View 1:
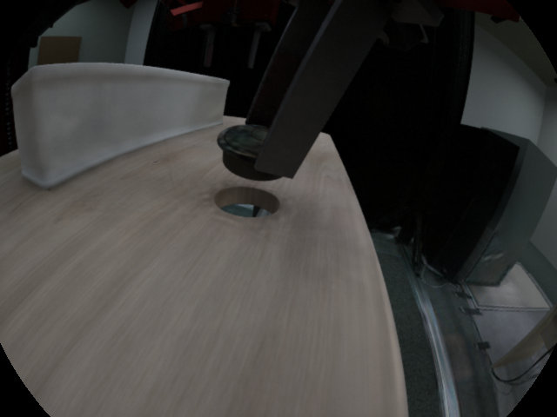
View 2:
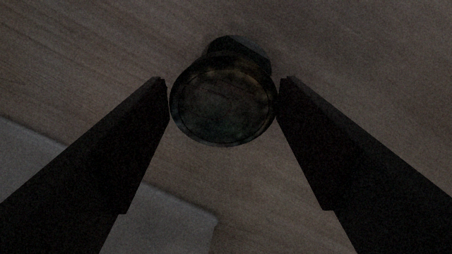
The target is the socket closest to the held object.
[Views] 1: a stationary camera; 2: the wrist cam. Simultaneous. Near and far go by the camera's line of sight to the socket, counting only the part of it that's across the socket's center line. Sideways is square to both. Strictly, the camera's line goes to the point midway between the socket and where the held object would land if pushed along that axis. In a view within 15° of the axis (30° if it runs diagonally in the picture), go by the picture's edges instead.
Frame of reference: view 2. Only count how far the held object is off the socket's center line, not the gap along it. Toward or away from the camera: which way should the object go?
Away from the camera
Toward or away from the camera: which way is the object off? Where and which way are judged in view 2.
Toward the camera
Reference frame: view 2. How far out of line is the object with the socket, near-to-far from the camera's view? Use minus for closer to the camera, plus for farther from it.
-3 mm
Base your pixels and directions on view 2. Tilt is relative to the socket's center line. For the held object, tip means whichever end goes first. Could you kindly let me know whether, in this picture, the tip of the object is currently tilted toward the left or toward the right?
The tip is tilted toward the left.
